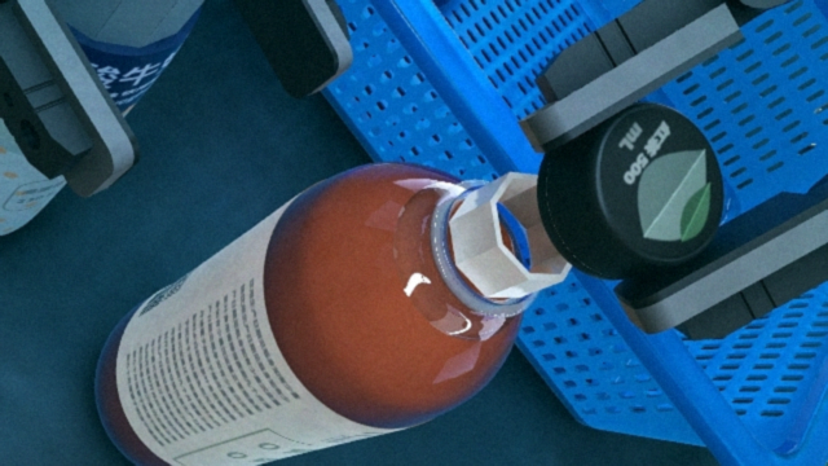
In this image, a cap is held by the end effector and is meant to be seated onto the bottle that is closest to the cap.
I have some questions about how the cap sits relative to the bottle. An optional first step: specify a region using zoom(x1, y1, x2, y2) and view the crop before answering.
zoom(420, 0, 800, 380)
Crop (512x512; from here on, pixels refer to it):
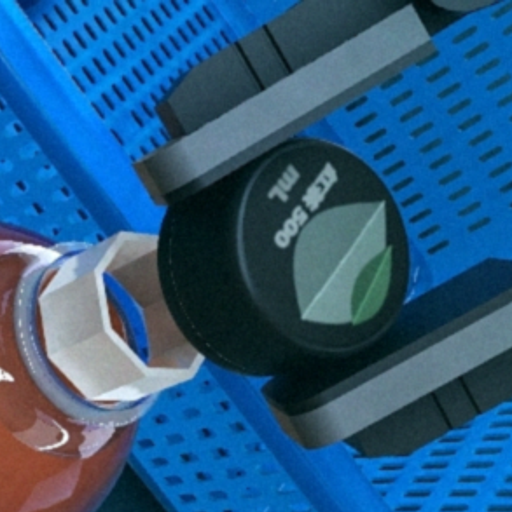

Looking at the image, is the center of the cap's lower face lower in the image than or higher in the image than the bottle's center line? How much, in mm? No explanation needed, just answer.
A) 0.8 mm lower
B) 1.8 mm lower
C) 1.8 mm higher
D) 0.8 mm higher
A

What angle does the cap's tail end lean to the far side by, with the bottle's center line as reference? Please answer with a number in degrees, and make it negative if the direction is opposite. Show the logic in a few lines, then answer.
If it were straight, the cap would be seen about 51° from end-on
It's seen about 38° from end-on
Its tail end leans 51 - 38 = 13° to the near side, so its leading end points to the far side
=> -13

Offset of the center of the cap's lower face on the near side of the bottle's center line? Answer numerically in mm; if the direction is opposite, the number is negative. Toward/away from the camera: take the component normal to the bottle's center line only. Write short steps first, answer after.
Leading end at [248, 269], bottle at [157, 305]
Gap along the axis ≈ 22.6 mm
Pushed straight on, it lands at [142, 317]
Its miss has a component of 17.9 px to the near side
Scale that way ≈ 4.52 px/mm
Offset = 17.9 / 4.52 = 4.0 mm
=> 4.0

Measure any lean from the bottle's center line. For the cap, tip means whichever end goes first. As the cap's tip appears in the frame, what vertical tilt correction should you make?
Tip tilted down

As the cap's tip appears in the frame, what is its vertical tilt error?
Tip tilted up
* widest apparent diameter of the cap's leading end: 217 px
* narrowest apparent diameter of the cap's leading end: 174 px
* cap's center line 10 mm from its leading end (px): [292, 255]
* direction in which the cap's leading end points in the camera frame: [-0.43, 0.16, 0.89]
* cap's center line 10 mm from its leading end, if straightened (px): [301, 245]
